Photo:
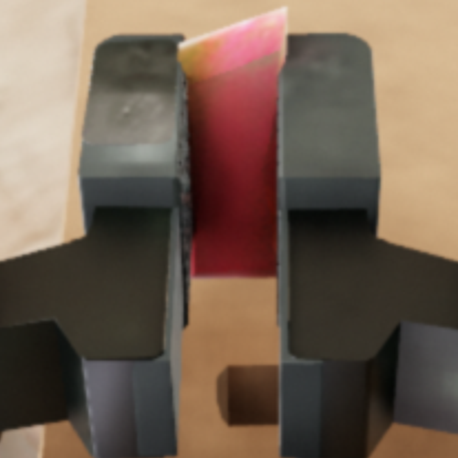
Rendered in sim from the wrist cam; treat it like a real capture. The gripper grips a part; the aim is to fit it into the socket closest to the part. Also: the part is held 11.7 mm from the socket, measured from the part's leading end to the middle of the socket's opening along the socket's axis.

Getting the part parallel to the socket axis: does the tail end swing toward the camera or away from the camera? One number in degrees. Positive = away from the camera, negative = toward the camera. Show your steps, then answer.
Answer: If it were straight, the part would be seen about 48° from end-on
It's seen about 51° from end-on
Its tail end leans 51 - 48 = 3° away from the camera, so its leading end points toward the camera
=> -3
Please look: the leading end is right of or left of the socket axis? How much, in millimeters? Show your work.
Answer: Leading end at [235, 271], socket at [280, 394]
Gap along the axis ≈ 11.7 mm
Pushed straight in, it lands at [237, 361]
Its miss has a component of 42.8 px left
Scale that way ≈ 10.44 px/mm
Offset = 42.8 / 10.44 = 4.1 mm
=> left, 4.1 mm
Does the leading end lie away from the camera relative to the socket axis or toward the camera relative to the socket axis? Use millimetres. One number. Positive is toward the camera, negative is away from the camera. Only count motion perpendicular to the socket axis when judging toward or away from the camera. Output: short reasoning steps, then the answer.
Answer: Leading end at [235, 271], socket at [280, 394]
Gap along the axis ≈ 11.7 mm
Pushed straight in, it lands at [237, 361]
Its miss has a component of 32.8 px away from the camera
Scale that way ≈ 7.52 px/mm
Offset = 32.8 / 7.52 = 4.4 mm
=> -4.4
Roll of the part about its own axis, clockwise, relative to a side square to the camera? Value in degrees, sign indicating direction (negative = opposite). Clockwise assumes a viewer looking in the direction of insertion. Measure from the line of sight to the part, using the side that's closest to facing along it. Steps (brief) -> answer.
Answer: Across its leading end, its midline runs from [188, 271] to [282, 271]
Square to the camera, that would run from [188, 272] to [282, 270]
So it's rolled about 2° clockwise
=> 2
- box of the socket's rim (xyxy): [215, 363, 346, 426]
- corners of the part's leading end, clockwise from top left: [189, 256], [282, 256], [282, 287], [187, 287]
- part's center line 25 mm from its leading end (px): [230, 40]
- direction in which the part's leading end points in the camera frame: [0.03, 0.81, 0.59]
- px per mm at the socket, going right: 10.6
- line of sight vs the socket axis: 44°
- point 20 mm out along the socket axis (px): [281, 233]
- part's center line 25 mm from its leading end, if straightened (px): [232, 46]
